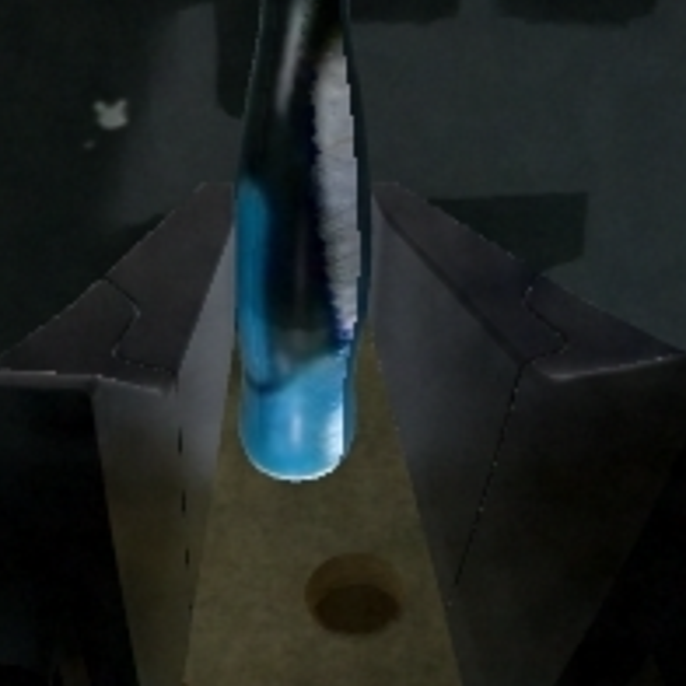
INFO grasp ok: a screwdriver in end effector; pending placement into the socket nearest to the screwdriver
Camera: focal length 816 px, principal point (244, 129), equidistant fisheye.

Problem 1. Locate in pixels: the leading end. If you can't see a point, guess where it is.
(295, 456)

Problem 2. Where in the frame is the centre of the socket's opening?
(354, 592)

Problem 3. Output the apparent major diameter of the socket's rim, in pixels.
101 px

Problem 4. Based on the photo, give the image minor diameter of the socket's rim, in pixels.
84 px

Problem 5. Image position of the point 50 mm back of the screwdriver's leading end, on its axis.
(305, 141)

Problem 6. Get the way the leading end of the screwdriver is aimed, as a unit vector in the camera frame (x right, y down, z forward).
[0.00, 0.96, 0.28]

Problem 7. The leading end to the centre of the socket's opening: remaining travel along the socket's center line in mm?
34.3 mm

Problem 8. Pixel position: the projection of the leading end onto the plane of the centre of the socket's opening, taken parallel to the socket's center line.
(311, 568)

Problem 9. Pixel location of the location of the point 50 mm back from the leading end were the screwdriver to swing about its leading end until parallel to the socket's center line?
(255, 181)

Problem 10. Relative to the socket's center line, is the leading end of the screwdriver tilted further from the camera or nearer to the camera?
nearer

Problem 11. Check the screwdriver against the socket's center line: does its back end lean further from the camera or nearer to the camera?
further

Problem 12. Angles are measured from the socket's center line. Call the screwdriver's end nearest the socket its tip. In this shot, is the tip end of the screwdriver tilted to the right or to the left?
It's tilted to the left.

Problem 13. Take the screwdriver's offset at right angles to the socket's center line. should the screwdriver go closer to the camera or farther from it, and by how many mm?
closer to the camera, 6.4 mm

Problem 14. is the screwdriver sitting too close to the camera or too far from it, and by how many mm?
too far from the camera, 6.4 mm
